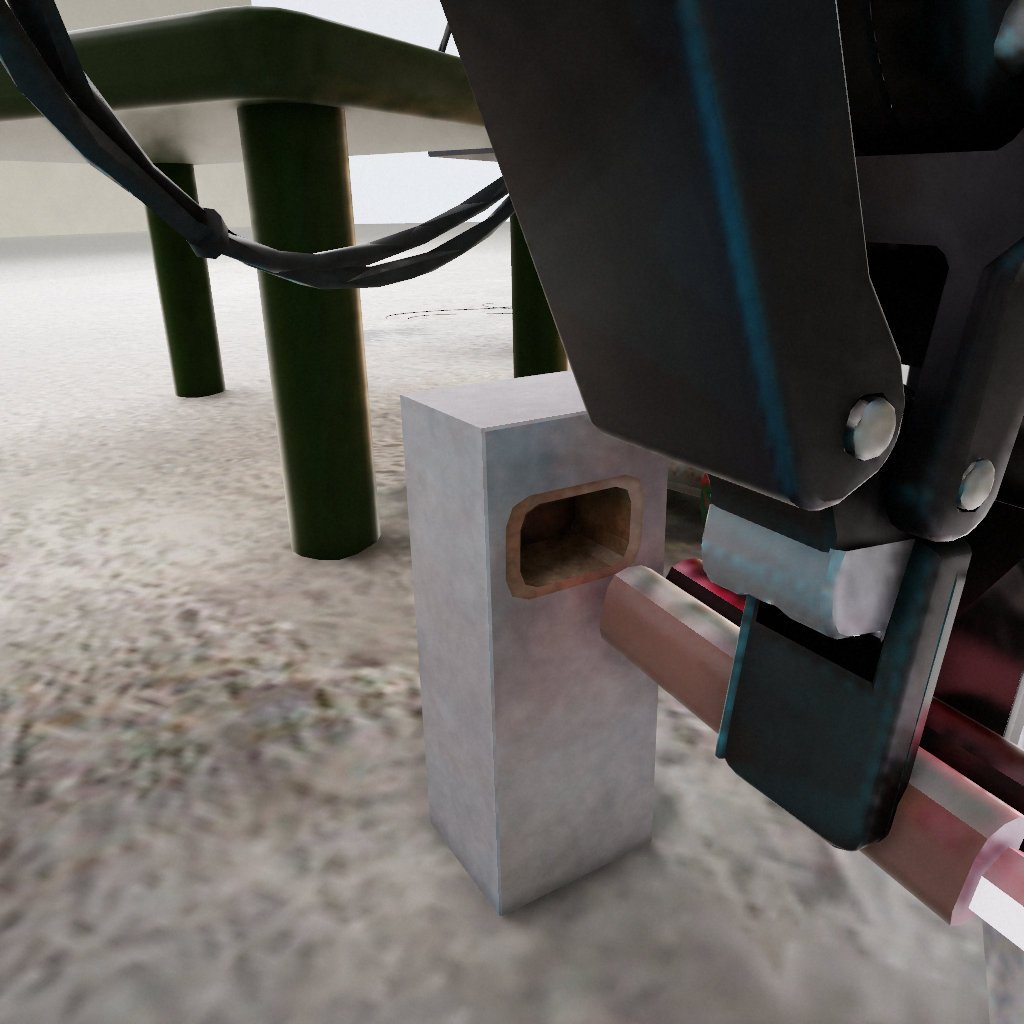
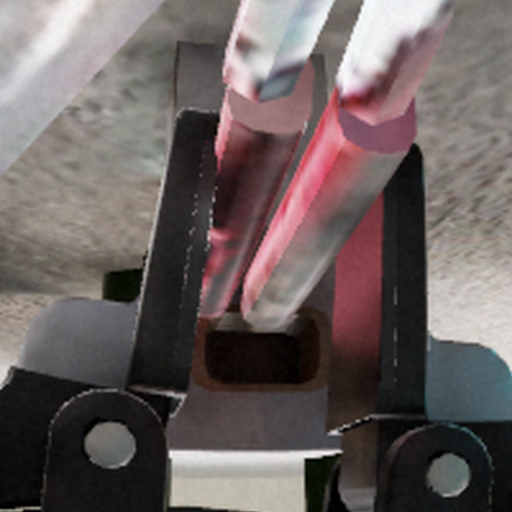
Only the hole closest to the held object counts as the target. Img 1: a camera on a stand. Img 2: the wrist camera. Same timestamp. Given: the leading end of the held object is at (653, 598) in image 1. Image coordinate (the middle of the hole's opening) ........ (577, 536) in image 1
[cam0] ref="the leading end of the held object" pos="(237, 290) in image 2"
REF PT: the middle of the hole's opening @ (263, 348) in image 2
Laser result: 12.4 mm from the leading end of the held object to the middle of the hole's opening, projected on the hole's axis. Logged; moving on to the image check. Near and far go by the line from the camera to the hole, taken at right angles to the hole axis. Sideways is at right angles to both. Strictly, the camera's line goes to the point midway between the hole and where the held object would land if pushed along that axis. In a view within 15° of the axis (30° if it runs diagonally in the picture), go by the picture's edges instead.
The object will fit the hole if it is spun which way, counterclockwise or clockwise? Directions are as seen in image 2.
counterclockwise

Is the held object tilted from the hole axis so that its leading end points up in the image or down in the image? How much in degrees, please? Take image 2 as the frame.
5.0 degrees down

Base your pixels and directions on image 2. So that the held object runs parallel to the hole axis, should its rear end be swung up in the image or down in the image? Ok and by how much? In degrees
5.0 degrees down

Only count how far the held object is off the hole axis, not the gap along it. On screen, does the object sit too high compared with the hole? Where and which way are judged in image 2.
Yes

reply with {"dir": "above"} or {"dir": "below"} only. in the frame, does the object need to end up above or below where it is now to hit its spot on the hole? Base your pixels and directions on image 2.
{"dir": "below"}

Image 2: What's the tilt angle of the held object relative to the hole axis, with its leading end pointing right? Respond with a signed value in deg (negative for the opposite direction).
-0.5
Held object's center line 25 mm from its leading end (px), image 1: (762, 675)
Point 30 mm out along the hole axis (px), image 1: (696, 600)
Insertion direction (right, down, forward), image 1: [-0.51, -0.29, 0.81]
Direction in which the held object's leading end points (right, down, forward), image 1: [-0.51, -0.37, 0.78]
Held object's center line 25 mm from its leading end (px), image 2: (263, 236)
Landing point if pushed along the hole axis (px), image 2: (228, 306)
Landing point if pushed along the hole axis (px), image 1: (609, 573)
